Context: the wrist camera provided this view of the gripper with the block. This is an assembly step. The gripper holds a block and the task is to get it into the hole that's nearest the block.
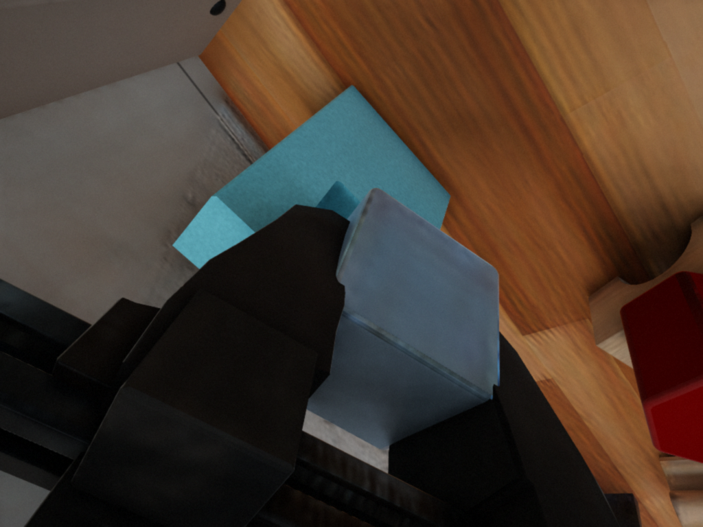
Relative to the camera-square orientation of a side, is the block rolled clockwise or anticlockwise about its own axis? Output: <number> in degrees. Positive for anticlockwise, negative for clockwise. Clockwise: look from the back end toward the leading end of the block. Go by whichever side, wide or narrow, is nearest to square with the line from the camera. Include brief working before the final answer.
Across its leading end, its midline runs from [280, 318] to [400, 387]
Square to the camera, that would run from [299, 298] to [388, 412]
So it's rolled about 27° anticlockwise
Final answer: 27
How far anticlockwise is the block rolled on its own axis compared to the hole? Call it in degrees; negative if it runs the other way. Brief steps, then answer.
Across its leading end, its midline runs from [280, 318] to [400, 387]
Matched to the hole, that would run from [284, 313] to [398, 394]
So it's rolled about 6° anticlockwise
Final answer: 6
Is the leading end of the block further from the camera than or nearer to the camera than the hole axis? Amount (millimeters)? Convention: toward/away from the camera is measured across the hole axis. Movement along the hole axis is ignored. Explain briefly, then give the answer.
Leading end at [342, 354], hole at [358, 245]
Gap along the axis ≈ 4.4 mm
Pushed straight in, it lands at [329, 360]
Its miss has a component of 84.0 px nearer to the camera
Scale that way ≈ 2.69 px/mm
Offset = 84.0 / 2.69 = 31.2 mm
Final answer: nearer, 31.2 mm
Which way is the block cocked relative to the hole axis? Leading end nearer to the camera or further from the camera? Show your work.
If it were straight, the block would be seen about 44° from end-on
It's seen about 38° from end-on
Its back end leans 44 - 38 = 6° nearer to the camera, so its leading end points further from the camera
Final answer: further
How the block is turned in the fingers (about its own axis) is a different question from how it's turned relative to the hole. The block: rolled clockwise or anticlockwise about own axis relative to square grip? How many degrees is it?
clockwise, 1 deg
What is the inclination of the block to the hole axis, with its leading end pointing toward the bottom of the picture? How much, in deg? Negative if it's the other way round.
9
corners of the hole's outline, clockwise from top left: [338, 178], [409, 253], [382, 321], [292, 235]
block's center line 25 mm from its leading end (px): [414, 295]
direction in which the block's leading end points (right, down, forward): [-0.50, 0.54, 0.68]
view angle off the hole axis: 54 deg
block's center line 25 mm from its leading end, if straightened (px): [434, 309]
